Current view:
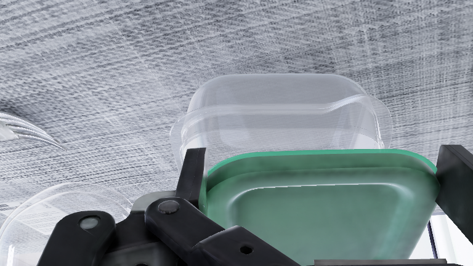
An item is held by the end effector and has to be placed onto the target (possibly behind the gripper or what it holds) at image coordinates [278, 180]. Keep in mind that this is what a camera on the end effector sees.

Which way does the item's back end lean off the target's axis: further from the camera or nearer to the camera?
nearer
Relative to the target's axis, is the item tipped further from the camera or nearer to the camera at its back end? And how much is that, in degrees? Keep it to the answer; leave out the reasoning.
nearer, 12°
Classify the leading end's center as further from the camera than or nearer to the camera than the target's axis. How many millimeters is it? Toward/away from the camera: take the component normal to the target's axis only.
nearer, 0.3 mm
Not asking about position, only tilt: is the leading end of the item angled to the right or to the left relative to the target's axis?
left
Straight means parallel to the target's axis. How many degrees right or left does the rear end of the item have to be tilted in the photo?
3° left.
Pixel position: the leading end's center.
[311, 223]
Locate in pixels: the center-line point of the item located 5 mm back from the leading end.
[313, 233]
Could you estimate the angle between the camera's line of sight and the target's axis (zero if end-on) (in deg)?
63°
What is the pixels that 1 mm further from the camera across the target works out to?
1.0
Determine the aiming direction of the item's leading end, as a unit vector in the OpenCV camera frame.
[-0.01, -0.71, 0.70]
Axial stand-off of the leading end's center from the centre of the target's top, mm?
20.3 mm
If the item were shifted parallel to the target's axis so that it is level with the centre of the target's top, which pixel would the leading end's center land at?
[308, 178]
